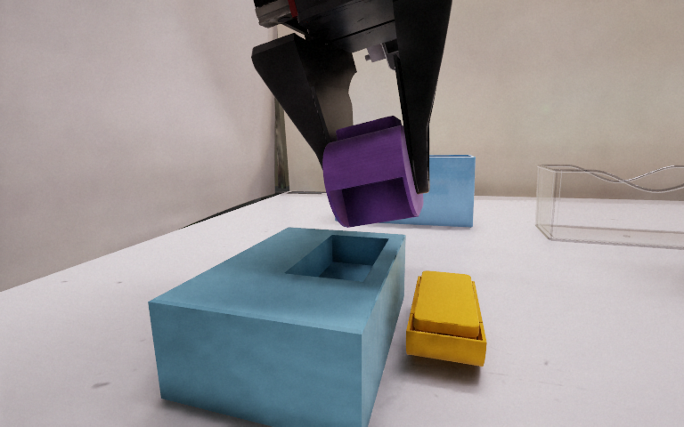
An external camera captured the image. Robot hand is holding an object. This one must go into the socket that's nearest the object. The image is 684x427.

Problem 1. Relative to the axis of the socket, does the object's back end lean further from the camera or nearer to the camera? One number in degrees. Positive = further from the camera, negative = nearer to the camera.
+4
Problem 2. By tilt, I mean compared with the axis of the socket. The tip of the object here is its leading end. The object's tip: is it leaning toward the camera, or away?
toward
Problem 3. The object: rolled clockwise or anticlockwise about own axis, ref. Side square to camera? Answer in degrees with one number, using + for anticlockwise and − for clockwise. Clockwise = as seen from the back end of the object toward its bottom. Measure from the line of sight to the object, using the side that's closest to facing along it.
-11
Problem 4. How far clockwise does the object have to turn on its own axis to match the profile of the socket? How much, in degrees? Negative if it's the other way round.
0
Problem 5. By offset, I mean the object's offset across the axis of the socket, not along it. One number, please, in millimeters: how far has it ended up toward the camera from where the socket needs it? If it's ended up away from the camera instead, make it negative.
+10.3 mm
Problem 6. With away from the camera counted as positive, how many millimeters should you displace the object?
10.3 mm
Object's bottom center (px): [387, 215]
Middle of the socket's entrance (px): [344, 253]
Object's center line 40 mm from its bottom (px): [370, 131]
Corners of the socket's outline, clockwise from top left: [283, 273], [332, 234], [389, 238], [363, 281]
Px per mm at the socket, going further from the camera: 0.6
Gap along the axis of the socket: 22.2 mm
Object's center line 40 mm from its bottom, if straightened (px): [388, 128]
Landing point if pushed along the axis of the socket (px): [386, 260]
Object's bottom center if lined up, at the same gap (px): [343, 211]
